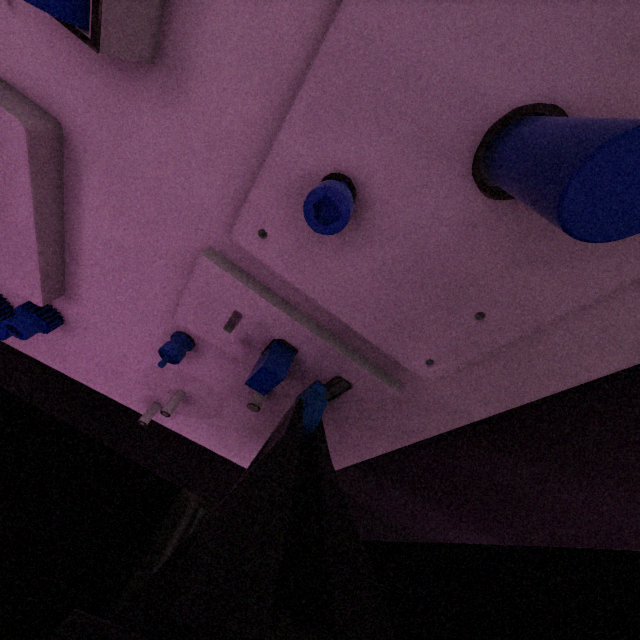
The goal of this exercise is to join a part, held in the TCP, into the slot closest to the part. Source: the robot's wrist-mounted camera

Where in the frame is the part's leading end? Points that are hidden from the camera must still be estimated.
(311, 391)
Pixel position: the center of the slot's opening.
(333, 389)
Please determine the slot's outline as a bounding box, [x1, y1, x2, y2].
[316, 377, 351, 400]
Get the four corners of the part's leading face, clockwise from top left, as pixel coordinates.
(296, 396), (317, 379), (326, 386), (305, 402)
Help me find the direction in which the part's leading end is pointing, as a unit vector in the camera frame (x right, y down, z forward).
[0.17, -0.50, 0.85]
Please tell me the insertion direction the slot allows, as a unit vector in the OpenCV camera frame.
[0.22, -0.60, 0.77]
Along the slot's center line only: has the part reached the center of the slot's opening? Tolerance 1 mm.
No
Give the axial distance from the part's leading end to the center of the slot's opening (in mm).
5.2
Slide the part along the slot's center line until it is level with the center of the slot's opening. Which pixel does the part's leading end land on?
(313, 383)
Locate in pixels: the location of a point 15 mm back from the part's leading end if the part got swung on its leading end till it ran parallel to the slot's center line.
(304, 415)
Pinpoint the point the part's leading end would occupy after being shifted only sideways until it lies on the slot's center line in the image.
(331, 397)
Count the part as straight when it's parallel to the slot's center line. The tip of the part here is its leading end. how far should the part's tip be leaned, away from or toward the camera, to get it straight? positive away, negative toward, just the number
-8°
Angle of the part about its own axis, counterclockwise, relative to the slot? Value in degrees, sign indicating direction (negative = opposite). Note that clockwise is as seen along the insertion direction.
-2
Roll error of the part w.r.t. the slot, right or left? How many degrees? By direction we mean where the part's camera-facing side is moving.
2° right
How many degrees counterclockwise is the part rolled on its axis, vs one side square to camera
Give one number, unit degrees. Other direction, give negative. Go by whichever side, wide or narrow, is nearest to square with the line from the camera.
-28
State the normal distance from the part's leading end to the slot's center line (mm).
11.2
